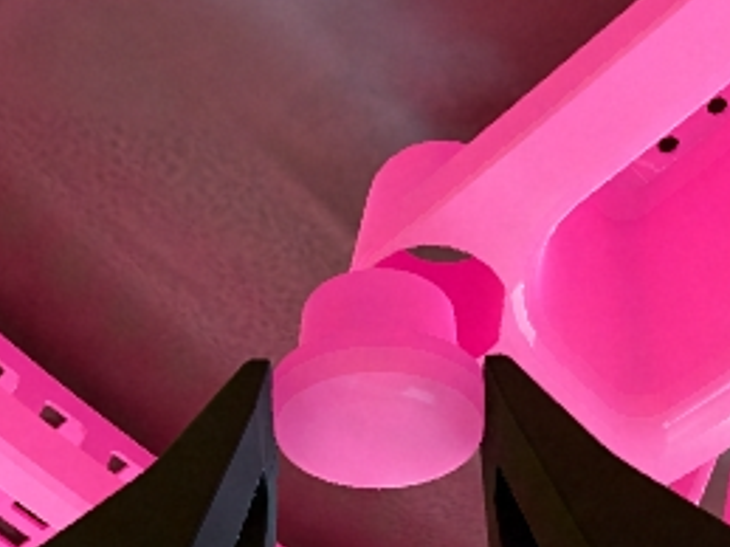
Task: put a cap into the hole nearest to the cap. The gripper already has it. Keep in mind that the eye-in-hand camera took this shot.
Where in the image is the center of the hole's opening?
(433, 309)
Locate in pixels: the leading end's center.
(378, 321)
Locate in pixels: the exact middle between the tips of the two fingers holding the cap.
(378, 393)
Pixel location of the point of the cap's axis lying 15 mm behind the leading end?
(378, 404)
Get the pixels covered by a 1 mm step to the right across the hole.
6.5
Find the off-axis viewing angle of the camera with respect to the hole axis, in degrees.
37
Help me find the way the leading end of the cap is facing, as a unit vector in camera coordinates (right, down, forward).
[-0.02, -0.61, 0.79]
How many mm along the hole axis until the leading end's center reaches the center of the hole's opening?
9 mm
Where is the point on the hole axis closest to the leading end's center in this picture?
(429, 346)
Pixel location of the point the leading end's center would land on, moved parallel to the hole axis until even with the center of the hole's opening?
(384, 286)
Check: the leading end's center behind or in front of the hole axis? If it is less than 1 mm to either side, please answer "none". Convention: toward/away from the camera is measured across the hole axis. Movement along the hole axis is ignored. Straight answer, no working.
in front
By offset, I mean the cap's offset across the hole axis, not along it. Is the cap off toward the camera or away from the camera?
toward the camera
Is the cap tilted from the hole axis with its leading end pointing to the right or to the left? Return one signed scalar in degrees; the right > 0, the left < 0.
-7
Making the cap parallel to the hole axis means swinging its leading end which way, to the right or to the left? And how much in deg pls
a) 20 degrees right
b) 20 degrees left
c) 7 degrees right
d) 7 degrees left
c
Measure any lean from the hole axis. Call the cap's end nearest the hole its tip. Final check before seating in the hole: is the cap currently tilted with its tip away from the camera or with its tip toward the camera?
It is tilted with its tip 10° toward the camera.
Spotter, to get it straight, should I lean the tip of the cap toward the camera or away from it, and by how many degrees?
Away from the camera, 10°
